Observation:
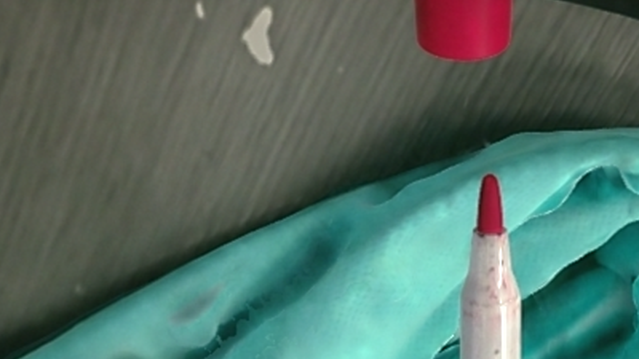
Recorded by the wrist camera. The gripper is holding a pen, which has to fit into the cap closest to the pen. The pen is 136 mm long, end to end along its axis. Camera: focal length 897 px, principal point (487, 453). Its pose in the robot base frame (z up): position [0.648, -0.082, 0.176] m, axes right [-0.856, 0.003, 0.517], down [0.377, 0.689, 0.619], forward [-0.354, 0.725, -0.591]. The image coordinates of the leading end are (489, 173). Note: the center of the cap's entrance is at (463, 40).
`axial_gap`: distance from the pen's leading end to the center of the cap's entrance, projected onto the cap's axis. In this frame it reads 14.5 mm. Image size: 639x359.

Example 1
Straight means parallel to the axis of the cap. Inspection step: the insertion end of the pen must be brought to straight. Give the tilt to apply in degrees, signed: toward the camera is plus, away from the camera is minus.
15°

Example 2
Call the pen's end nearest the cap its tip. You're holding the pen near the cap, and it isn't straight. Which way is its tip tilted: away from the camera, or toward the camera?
away

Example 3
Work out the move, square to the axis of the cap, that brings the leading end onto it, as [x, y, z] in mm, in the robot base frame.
[0.6, -0.2, -5.3]

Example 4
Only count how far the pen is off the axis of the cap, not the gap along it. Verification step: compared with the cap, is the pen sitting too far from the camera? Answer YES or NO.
NO

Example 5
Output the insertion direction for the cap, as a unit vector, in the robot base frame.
[0.00, -1.00, 0.03]
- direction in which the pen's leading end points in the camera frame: [0.00, -0.84, -0.54]
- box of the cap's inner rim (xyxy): [424, 24, 502, 58]
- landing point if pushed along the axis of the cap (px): (492, 57)
